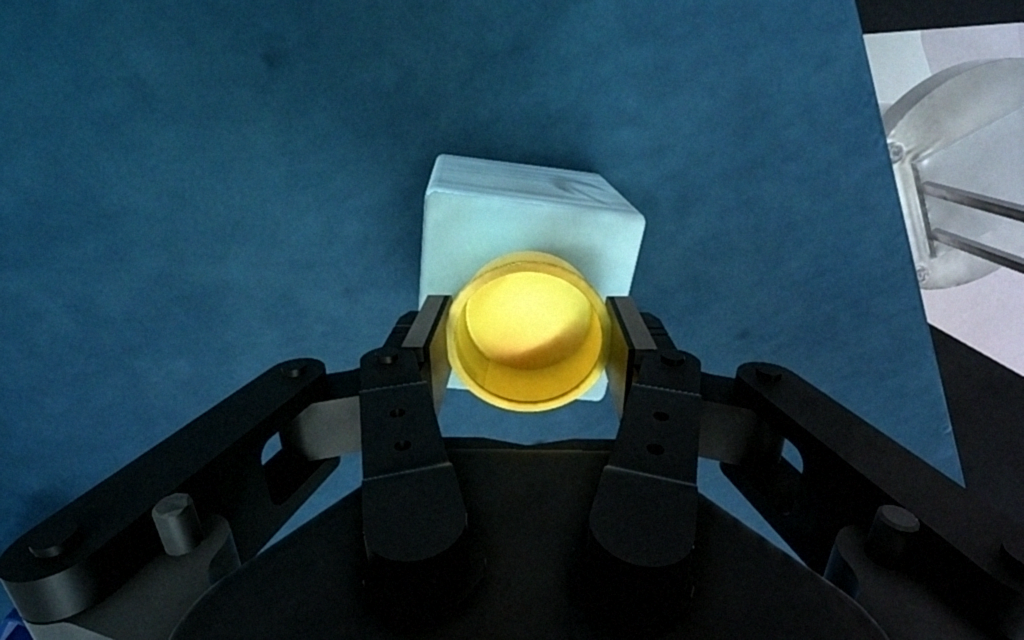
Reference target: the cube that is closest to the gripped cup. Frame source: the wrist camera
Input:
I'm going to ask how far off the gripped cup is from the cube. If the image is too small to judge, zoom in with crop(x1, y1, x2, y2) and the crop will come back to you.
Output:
crop(390, 130, 780, 520)
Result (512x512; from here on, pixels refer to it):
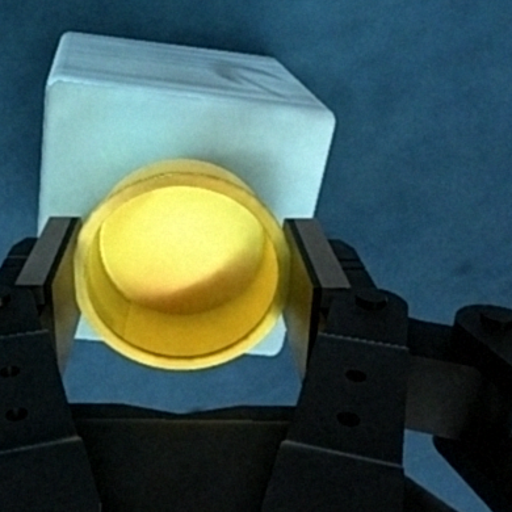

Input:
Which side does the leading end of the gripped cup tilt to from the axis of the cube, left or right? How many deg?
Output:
right, 5.3°

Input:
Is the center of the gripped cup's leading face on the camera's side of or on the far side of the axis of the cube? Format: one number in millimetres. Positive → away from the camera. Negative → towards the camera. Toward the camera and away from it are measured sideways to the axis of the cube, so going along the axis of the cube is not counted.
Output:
-3

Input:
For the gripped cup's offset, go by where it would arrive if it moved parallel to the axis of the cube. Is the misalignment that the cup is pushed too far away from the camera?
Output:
No

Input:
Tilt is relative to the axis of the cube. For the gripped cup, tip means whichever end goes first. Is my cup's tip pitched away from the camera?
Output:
Yes.

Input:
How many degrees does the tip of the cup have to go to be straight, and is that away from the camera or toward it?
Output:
1.7°, toward the camera
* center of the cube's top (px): [176, 233]
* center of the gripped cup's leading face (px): [181, 241]
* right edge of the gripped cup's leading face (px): [268, 225]
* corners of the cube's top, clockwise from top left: [48, 78], [340, 113], [279, 358], [31, 339]
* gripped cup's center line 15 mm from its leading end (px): [181, 270]
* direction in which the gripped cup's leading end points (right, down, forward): [0.03, -0.43, 0.90]
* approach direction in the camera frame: [-0.07, -0.43, 0.90]
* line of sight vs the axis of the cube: 25.0°
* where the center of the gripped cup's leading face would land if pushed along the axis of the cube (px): [176, 221]
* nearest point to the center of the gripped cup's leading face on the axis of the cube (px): [181, 254]
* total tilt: 5.6°
